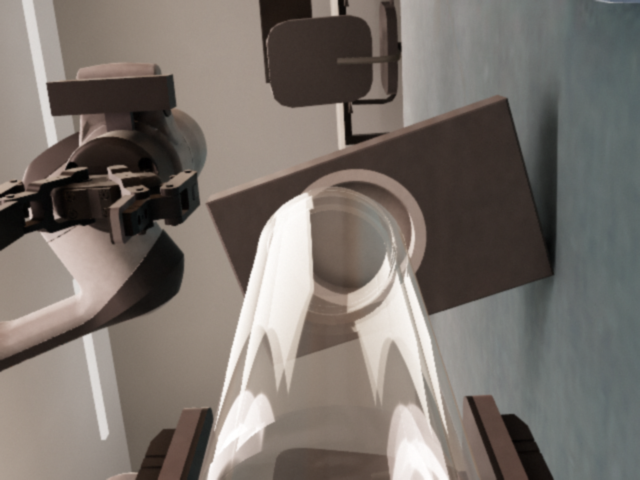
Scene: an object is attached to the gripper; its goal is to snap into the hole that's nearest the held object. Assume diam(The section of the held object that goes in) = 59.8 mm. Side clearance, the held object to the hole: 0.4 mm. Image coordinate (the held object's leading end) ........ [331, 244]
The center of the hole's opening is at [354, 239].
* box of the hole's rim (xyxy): [295, 181, 414, 295]
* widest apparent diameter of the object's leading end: 122 px
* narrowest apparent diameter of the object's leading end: 114 px
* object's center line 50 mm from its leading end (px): [332, 288]
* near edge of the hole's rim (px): [347, 181]
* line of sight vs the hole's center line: 17°
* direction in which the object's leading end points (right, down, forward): [0.01, -0.35, 0.94]
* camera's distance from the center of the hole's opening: 34.1 cm
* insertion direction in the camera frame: [-0.01, -0.29, 0.96]
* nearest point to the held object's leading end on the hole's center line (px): [357, 252]
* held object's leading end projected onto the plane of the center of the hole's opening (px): [330, 232]
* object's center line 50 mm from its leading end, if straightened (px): [334, 281]
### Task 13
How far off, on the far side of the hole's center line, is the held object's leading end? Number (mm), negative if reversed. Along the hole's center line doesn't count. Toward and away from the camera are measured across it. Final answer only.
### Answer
-5.5
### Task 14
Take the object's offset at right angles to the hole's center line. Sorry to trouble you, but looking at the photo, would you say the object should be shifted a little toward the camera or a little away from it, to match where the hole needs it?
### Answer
away
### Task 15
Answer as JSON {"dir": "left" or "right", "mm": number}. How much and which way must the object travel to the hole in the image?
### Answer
{"dir": "right", "mm": 11.8}
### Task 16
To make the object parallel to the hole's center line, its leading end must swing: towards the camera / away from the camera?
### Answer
away
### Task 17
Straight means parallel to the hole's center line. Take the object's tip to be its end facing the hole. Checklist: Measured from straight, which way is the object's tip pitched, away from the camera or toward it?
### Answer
The tip is pitched 4° toward the camera.
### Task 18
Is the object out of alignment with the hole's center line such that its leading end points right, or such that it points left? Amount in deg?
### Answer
right, 1°
